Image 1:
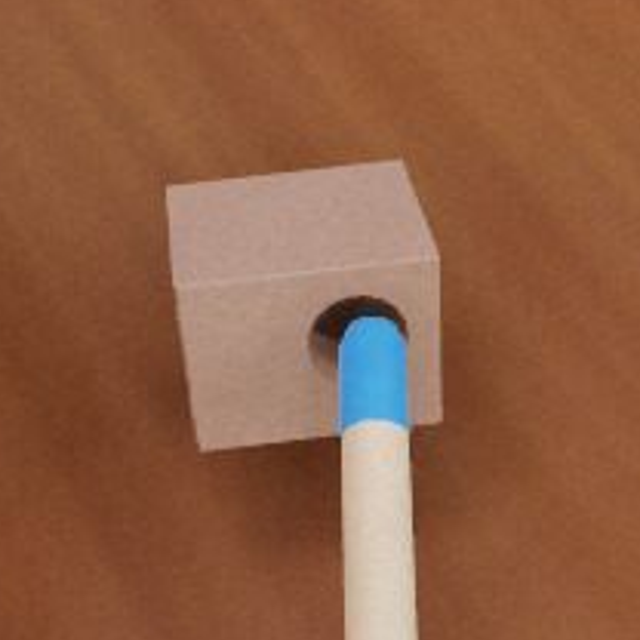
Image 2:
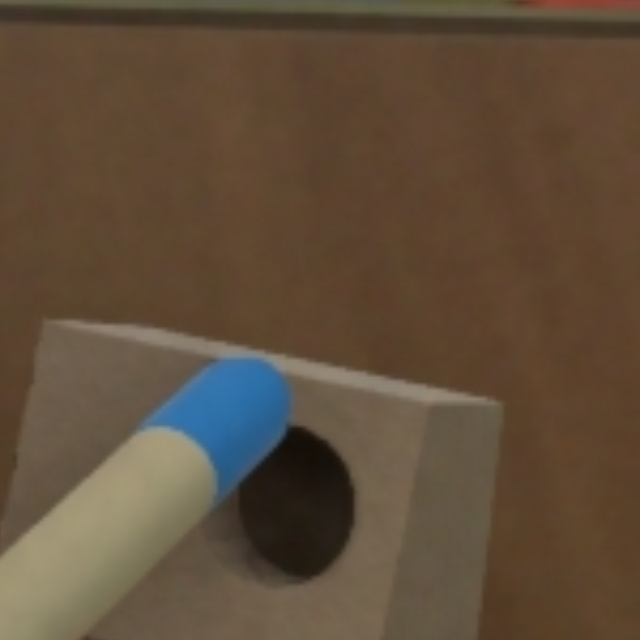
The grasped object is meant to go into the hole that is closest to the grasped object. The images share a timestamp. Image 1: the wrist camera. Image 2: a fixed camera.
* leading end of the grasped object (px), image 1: (371,330)
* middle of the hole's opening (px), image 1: (358,341)
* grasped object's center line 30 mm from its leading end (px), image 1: (378,559)
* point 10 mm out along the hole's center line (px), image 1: (369,381)
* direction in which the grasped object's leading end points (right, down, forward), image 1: [0.00, -0.91, 0.41]
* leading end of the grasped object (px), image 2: (256,391)
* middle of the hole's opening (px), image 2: (275,505)
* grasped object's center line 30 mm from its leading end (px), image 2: (66,573)
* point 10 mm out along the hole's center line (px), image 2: (243,509)
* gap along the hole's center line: 13.8 mm
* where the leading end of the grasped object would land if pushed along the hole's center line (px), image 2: (301,392)
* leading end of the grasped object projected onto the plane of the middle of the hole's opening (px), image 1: (356,276)
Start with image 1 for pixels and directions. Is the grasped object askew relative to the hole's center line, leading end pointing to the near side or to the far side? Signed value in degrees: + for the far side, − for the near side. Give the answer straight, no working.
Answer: -25
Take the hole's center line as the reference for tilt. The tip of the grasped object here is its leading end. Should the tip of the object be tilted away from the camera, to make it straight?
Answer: Yes
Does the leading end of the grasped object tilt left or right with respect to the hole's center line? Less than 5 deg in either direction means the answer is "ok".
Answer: right
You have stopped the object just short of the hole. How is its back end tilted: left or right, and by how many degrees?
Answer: Left, 12°
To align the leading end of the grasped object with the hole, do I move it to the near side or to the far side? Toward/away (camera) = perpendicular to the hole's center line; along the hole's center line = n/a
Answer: far side
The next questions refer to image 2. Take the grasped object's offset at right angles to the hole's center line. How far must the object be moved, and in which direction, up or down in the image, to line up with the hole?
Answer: 9.2 mm down
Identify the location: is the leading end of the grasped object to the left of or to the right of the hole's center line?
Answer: right
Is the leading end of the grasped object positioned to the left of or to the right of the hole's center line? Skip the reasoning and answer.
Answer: right
